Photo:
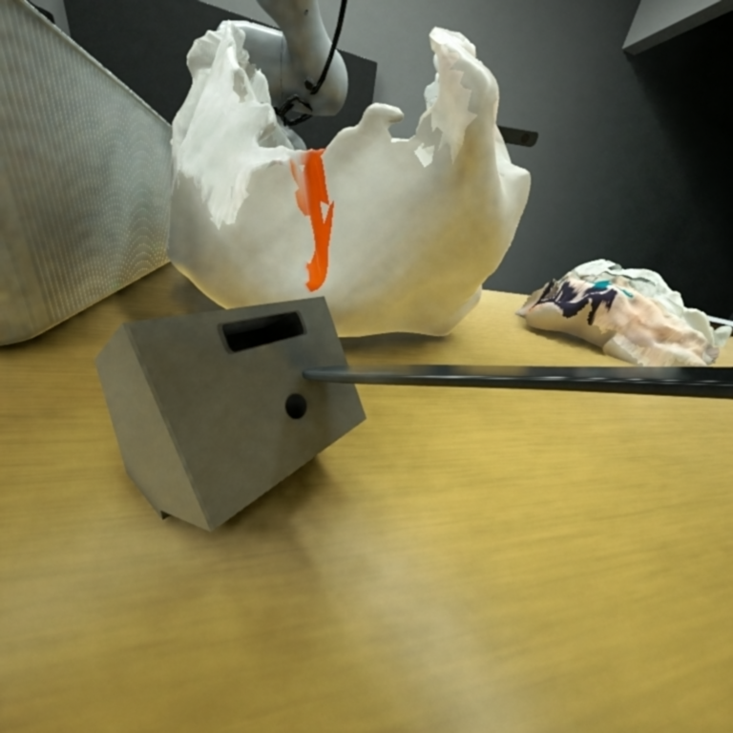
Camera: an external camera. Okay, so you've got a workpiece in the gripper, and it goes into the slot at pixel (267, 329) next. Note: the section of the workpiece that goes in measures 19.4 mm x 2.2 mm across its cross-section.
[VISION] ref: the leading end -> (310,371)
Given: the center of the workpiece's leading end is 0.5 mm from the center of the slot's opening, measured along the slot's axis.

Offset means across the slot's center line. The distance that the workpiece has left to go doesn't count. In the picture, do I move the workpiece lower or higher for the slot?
Move it higher in the picture.

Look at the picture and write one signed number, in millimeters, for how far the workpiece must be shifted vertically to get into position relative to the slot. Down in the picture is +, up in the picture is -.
-15 mm

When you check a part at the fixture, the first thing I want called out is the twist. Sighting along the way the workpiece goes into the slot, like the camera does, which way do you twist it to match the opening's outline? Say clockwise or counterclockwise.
counterclockwise

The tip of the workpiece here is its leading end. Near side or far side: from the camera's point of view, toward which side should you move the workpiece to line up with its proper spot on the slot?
Near side

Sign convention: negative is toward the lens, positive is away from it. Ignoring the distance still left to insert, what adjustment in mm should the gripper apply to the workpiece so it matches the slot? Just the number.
-8
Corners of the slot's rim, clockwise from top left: (220,324), (297,311), (305,333), (231,352)
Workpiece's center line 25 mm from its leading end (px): (377,373)
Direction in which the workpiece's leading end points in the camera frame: [-0.78, 0.00, 0.62]
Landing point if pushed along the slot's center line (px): (309,372)
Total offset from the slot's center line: 17 mm
